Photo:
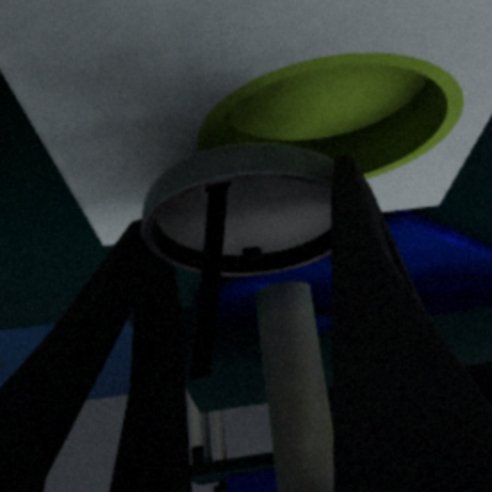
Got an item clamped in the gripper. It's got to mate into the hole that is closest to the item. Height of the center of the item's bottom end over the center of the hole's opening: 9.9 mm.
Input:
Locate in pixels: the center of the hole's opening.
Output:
[330, 132]
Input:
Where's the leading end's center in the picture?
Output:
[250, 195]
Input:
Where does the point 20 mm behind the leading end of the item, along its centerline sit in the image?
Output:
[256, 278]
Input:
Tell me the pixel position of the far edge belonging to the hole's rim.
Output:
[332, 181]
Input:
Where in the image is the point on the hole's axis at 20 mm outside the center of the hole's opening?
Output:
[347, 213]
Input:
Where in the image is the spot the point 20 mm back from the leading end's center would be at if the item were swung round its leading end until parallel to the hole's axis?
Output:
[260, 281]
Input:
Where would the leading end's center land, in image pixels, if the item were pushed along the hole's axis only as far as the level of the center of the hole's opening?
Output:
[245, 156]
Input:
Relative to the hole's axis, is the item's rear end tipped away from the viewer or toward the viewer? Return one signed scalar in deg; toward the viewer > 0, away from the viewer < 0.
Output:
6
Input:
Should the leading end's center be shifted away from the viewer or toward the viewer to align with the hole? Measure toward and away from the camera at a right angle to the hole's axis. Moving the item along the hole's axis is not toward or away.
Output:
toward
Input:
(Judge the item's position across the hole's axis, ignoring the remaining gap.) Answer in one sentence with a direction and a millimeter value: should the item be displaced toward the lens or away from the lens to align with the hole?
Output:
It should be displaced 5 mm toward the lens.
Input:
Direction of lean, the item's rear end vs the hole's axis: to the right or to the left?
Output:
left
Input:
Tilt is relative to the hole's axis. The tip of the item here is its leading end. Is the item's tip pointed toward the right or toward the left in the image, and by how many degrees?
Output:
Toward the right, 2°
